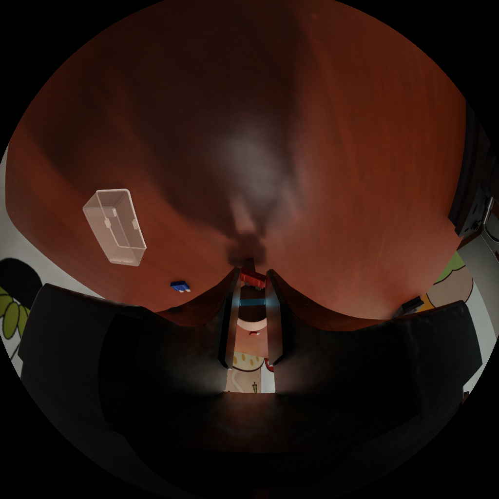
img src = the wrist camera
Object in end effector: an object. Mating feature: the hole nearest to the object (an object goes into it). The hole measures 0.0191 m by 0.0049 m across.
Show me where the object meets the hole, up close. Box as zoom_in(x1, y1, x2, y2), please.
zoom_in(200, 240, 300, 340)
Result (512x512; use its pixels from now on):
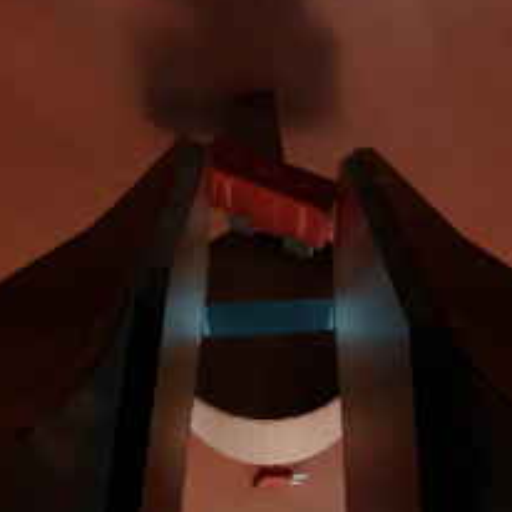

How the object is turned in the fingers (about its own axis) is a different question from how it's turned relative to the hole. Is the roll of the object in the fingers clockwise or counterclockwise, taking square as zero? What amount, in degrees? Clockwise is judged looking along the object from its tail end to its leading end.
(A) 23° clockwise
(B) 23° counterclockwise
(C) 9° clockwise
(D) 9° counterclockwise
A

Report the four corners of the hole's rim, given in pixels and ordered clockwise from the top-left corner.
(203, 306), (331, 299), (334, 328), (204, 335)

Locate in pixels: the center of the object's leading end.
(269, 241)

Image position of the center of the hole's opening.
(268, 317)

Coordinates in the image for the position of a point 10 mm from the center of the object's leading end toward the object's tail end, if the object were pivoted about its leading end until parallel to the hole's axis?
(268, 207)

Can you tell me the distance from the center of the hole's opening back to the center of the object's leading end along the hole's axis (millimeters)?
0.3

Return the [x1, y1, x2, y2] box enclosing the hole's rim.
[203, 299, 334, 335]

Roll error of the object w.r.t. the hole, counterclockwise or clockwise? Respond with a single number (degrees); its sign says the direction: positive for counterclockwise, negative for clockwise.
-28

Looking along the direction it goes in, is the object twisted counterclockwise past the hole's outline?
No.

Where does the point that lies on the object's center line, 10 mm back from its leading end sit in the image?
(269, 208)

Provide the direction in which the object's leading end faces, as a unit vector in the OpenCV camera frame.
[0.01, 0.66, 0.75]

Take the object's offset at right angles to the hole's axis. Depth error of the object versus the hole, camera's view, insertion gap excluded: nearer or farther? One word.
farther

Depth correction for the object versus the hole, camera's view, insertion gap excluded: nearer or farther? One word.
nearer

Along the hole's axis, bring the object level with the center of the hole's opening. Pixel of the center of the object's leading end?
(269, 242)
